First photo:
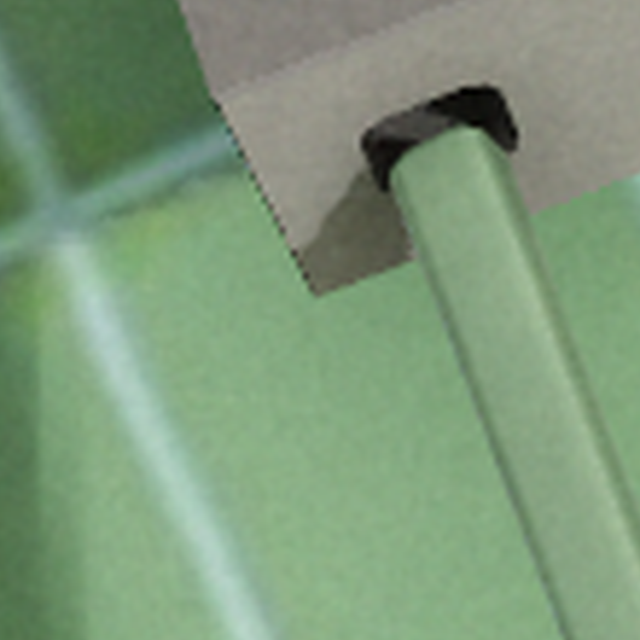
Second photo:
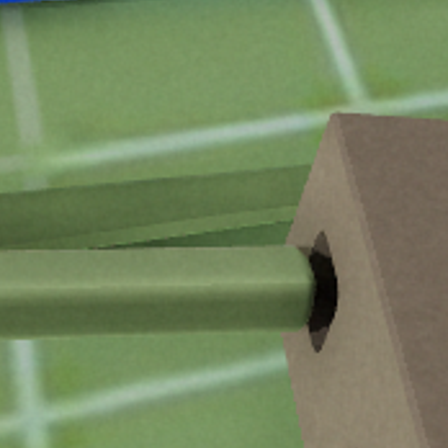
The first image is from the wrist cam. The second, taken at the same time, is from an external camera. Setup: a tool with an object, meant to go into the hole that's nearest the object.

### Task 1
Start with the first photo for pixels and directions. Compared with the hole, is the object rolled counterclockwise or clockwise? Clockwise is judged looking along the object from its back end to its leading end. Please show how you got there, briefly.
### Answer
Across its leading end, its midline runs from (396, 180) to (490, 129)
Matched to the hole, that would run from (392, 174) to (494, 134)
So it's rolled about 13° counterclockwise
=> Counterclockwise
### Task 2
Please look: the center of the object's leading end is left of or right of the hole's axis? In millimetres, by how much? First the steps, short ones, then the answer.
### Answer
Leading end at (443, 154), hole at (440, 141)
Gap along the axis ≈ 1.2 mm
Pushed straight in, it lands at (437, 139)
Its miss has a component of 1.8 px left
Scale that way ≈ 16.37 px/mm
Offset = 1.8 / 16.37 = 0.1 mm
=> Left, 0.1 mm
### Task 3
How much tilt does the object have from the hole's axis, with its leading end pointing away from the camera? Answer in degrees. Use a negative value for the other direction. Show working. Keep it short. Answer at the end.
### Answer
If it were straight, the object would be seen about 55° from end-on
It's seen about 58° from end-on
Its back end leans 58 - 55 = 3° farther from the camera, so its leading end points closer to the camera
=> -3
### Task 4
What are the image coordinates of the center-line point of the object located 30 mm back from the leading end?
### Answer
(601, 572)
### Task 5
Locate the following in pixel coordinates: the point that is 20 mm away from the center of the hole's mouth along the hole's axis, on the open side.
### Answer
(538, 404)
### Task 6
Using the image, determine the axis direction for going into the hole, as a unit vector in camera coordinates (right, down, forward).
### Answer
[-0.32, -0.85, 0.41]
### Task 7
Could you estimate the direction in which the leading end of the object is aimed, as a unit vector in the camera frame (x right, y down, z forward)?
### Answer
[-0.34, -0.88, 0.35]
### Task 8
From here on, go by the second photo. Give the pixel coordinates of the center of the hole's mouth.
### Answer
(319, 291)
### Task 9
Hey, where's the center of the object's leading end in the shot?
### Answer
(306, 287)
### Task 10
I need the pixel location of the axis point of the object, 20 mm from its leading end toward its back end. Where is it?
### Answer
(72, 293)
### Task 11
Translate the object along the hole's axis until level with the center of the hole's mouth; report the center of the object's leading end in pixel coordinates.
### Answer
(320, 288)
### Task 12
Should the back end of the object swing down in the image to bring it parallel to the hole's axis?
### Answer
No
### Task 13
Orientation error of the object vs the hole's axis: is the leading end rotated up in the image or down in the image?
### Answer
Up
